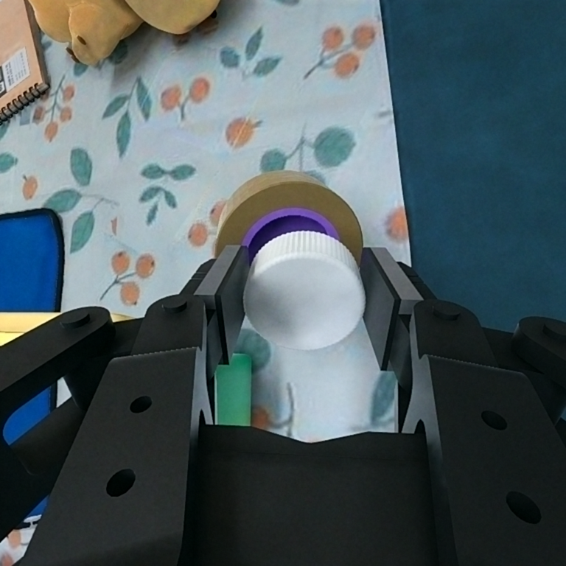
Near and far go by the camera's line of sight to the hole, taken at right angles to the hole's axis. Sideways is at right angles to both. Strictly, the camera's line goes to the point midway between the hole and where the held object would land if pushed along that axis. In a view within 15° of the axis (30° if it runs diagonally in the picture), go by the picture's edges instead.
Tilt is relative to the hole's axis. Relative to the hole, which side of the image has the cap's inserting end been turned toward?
Right

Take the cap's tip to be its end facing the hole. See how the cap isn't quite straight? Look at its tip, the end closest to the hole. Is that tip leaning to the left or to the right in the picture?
Right

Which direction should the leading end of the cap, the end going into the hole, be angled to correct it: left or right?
left

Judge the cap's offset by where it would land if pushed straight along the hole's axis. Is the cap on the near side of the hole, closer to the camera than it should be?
Yes

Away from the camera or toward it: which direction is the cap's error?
Toward the camera.

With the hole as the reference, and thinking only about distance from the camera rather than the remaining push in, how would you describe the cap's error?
Closer to the camera than the target
